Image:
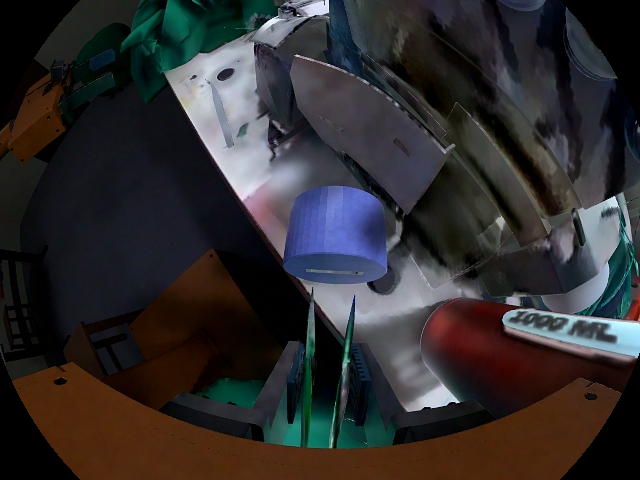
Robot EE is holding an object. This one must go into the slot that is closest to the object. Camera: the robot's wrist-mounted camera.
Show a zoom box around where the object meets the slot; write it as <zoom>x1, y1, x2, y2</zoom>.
<zoom>270, 150, 510, 390</zoom>
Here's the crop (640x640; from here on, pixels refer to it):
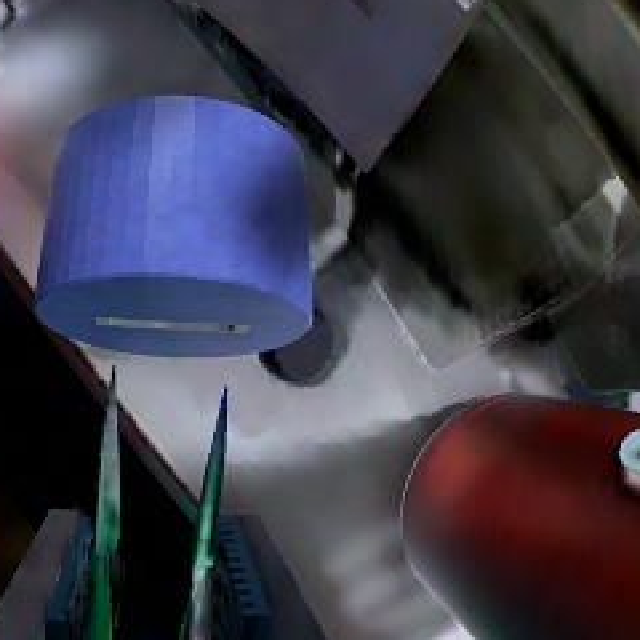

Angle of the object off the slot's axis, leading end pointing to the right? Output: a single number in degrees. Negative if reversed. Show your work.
Leading end at [171, 372]
50 mm back along its center line: [149, 608]
If it were straight, that would be at [155, 608]
The difference has a component of 5.7 px to the left
At about 5.01 px/mm, that's 5.7 / 5.01 = 1.1 mm
Its rear end leans asin(1.1 / 50) = 1° that way, so its leading end points to the right
Answer: 1

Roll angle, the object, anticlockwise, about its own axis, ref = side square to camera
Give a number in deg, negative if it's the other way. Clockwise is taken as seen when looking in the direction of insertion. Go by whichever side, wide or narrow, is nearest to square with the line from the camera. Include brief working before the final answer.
Across its leading end, its midline runs from [113, 365] to [226, 378]
Square to the camera, that would run from [113, 367] to [229, 376]
So it's rolled about 12° clockwise
Answer: -12

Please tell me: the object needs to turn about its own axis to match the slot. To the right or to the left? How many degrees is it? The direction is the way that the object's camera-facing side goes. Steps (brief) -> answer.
Across its leading end, its midline runs from [113, 365] to [226, 378]
Matched to the slot, that would run from [113, 367] to [229, 376]
So it's rolled about 12° to the right
Answer: left, 12 degrees

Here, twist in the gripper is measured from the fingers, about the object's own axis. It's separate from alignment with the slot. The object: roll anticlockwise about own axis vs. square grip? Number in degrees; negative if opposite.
-11

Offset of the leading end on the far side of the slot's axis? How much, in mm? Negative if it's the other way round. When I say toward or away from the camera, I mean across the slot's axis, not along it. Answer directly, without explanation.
-7.8

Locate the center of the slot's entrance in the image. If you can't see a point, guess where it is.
[172, 325]

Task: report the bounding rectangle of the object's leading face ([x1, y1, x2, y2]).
[113, 365, 227, 378]

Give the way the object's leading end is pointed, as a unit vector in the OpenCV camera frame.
[0.09, -0.91, 0.40]

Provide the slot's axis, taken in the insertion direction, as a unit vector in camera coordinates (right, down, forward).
[0.07, -0.91, 0.41]

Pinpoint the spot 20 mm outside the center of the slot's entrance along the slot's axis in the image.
[167, 411]

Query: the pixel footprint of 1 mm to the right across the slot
4.4

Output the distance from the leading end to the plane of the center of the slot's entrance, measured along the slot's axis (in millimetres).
12.6 mm

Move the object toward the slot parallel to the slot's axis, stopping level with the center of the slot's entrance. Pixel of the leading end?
[174, 315]
